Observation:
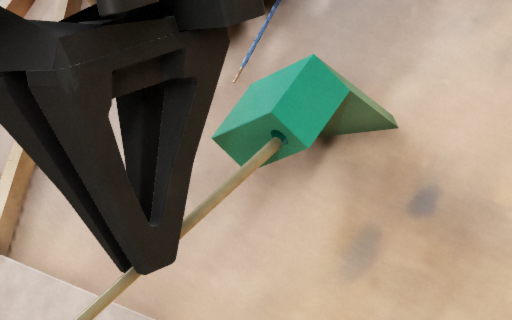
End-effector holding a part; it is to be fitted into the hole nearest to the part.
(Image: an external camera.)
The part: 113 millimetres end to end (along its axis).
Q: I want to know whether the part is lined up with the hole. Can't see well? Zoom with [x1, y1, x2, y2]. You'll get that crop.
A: [200, 90, 320, 210]
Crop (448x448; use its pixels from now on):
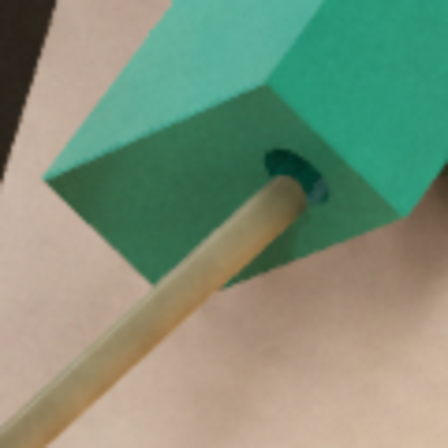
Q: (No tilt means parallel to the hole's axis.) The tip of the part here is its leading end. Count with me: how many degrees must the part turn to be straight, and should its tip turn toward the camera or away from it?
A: 7 degrees, toward the camera.
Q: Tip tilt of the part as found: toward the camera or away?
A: As found, the tip is tilted 7° away from the camera.
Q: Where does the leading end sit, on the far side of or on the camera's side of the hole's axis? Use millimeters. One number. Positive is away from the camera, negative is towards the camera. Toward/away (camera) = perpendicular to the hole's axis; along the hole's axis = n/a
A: 1.8
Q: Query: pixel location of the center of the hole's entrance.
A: (296, 176)
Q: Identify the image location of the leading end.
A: (292, 191)
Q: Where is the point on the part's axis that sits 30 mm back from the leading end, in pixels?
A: (90, 375)
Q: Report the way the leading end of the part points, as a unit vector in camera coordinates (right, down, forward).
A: [0.61, -0.56, 0.56]
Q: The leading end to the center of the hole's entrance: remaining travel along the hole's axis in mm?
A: 0.5 mm
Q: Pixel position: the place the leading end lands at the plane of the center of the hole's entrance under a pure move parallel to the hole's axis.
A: (295, 187)
